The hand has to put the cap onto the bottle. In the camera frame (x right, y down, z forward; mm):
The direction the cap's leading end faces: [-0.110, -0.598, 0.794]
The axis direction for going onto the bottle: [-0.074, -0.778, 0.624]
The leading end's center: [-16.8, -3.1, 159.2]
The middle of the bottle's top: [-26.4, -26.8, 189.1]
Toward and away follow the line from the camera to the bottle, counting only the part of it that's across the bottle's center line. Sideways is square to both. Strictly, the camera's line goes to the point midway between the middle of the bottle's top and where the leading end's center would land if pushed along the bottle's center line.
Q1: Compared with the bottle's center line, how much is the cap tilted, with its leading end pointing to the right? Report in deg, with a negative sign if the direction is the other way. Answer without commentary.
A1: -1
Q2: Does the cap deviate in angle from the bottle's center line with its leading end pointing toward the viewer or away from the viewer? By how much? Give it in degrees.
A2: away, 14°
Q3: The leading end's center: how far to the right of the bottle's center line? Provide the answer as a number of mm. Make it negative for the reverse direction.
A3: +6
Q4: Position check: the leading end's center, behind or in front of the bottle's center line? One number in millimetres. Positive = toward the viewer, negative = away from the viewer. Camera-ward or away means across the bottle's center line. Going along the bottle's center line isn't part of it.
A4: +9
